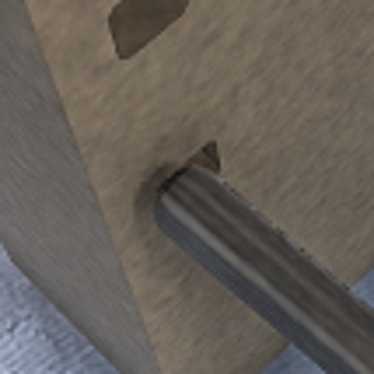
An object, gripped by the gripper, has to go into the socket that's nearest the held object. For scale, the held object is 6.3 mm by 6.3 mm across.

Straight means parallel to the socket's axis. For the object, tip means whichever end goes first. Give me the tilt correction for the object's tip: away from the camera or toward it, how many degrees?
Away from the camera, 16.8°

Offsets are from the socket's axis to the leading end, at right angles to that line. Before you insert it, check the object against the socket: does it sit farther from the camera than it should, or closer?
Closer

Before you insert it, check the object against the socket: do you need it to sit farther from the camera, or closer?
Farther

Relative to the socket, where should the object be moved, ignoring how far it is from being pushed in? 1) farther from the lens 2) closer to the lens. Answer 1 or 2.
1
